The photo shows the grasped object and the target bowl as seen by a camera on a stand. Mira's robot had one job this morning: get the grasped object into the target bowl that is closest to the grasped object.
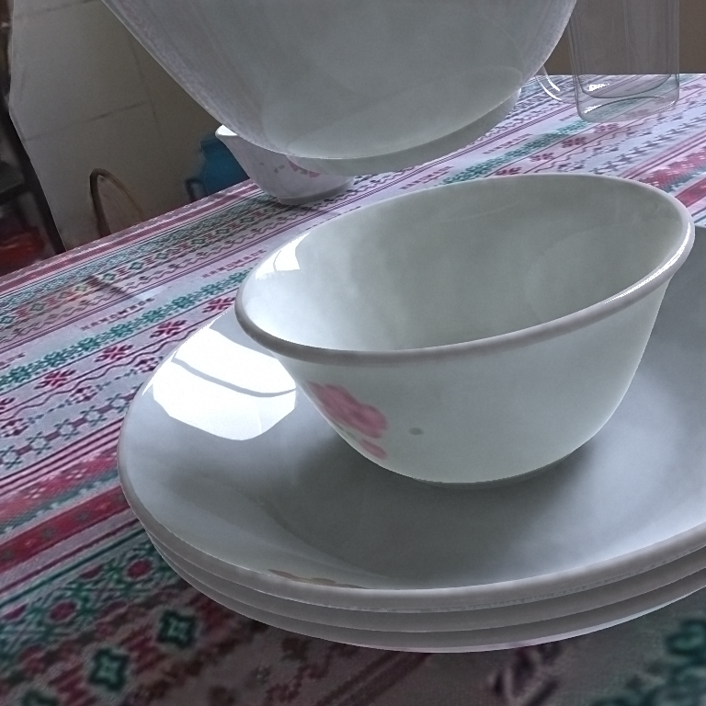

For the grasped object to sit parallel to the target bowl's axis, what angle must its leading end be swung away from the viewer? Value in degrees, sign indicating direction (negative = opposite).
-15
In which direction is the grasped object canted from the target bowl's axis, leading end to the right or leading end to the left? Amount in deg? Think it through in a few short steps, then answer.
Leading end at [397, 107]
20 mm back along its center line: [375, 16]
If it were straight, that would be at [377, 10]
The difference has a component of 3.1 px to the left
At about 4.93 px/mm, that's 3.1 / 4.93 = 0.6 mm
Its back end leans asin(0.6 / 20) = 2° that way, so its leading end points to the right
Answer: Right, 2°
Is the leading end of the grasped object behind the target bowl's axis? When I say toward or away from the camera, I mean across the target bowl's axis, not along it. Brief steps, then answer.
Leading end at [397, 107], target bowl at [452, 246]
Gap along the axis ≈ 35.7 mm
Pushed straight in, it lands at [428, 257]
Its miss has a component of 5.4 px toward the viewer
Scale that way ≈ 1.48 px/mm
Offset = 5.4 / 1.48 = 3.6 mm
Answer: No
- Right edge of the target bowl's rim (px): [669, 201]
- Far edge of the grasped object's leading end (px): [388, 58]
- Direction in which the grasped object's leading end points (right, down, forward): [0.26, 0.71, 0.66]
